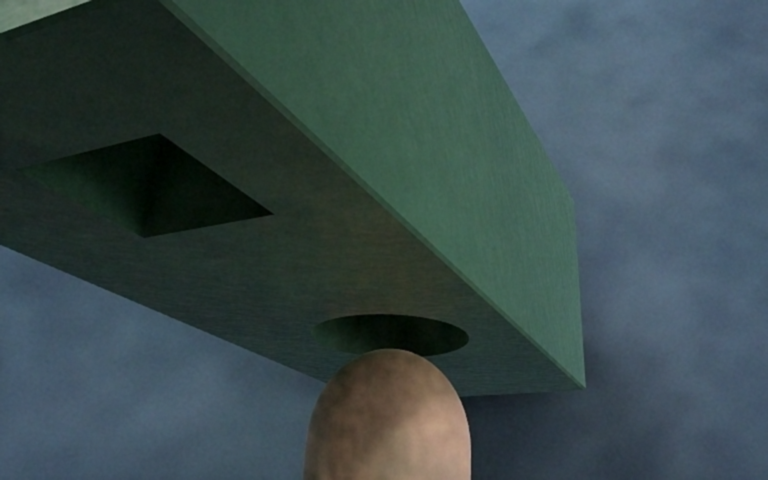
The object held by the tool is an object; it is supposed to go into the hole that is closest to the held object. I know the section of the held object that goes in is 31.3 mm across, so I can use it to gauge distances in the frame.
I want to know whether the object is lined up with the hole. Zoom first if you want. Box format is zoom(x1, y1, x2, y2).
zoom(240, 170, 550, 480)
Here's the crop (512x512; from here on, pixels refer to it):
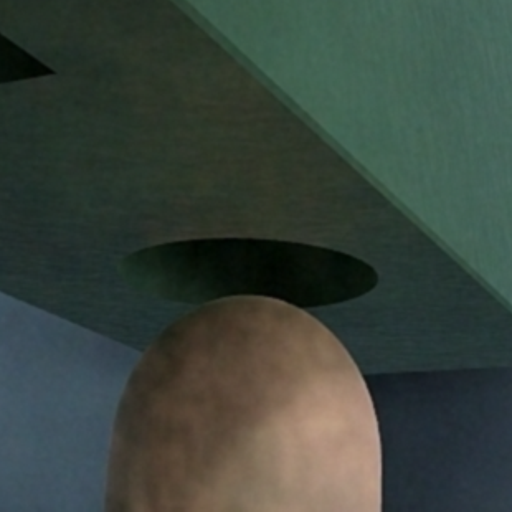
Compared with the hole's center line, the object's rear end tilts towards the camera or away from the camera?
Towards
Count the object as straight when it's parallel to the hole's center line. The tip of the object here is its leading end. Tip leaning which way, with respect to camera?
Away from the camera.
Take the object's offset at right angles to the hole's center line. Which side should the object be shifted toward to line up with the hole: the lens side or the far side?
the far side
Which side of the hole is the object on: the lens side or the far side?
the lens side
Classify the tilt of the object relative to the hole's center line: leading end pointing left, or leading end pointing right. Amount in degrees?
1 degree right
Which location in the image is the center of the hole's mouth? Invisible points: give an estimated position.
[247, 277]
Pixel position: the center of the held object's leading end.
[252, 302]
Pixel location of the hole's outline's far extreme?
[246, 309]
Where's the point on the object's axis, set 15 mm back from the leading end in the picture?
[246, 423]
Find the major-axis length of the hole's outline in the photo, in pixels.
261
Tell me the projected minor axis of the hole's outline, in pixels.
71
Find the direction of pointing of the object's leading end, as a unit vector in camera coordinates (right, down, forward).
[0.06, -0.87, 0.49]
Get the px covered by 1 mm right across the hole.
7.9
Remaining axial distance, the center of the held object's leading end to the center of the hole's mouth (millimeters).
4 mm
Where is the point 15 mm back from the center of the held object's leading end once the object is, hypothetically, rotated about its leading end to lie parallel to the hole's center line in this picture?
[248, 427]
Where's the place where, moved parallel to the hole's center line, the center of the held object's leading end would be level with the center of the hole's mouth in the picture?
[253, 270]
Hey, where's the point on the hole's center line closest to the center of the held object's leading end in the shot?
[246, 309]
